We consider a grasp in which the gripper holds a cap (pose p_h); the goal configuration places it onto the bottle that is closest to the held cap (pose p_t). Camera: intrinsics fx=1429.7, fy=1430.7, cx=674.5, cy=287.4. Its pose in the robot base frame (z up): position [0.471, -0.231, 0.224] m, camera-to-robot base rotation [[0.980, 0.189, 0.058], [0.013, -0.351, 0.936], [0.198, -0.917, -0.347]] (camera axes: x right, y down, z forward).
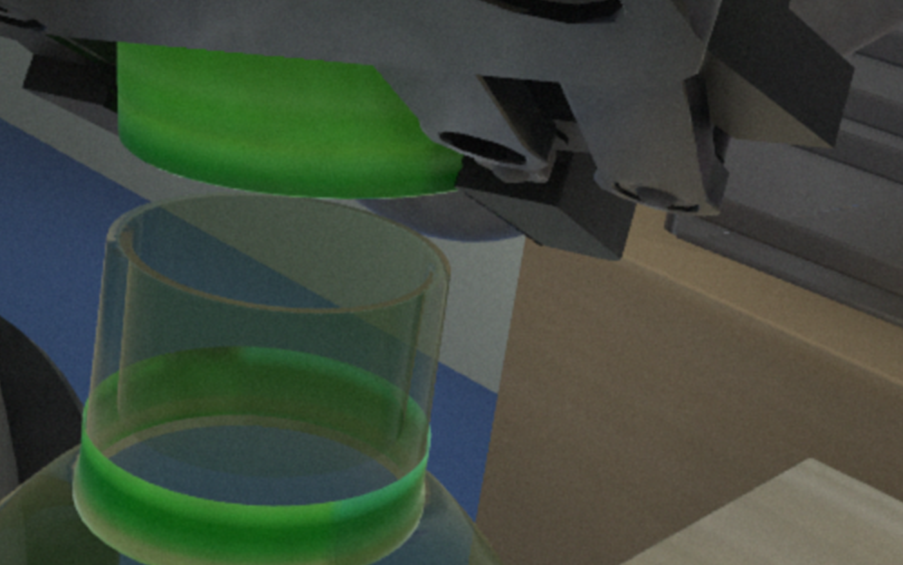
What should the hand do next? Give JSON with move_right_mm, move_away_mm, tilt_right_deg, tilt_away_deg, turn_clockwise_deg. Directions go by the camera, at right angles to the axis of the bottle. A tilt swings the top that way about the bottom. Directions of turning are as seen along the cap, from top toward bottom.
{"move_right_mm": -2.4, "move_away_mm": -4.5, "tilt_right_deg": 5, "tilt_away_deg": -1, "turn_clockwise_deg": 0}
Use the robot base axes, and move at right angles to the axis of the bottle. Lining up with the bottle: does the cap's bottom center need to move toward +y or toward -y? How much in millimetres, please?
4.9 mm -y
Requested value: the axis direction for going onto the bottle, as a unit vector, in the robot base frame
[0.00, 0.00, -1.00]
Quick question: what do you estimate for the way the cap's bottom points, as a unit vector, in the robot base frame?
[0.09, 0.00, -1.00]
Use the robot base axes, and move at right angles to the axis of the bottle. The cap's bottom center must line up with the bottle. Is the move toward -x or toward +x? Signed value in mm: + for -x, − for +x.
1.4
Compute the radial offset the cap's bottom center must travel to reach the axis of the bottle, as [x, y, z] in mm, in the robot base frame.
[-1.4, -4.9, 0.0]
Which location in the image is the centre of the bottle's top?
(284, 249)
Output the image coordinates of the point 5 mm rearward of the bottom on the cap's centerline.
(331, 74)
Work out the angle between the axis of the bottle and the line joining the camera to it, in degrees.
69
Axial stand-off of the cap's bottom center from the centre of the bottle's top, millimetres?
7.6 mm
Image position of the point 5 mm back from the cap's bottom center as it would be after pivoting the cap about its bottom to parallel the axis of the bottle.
(338, 75)
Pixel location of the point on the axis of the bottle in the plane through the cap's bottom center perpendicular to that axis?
(295, 152)
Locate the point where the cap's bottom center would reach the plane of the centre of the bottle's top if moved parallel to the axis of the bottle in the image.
(319, 232)
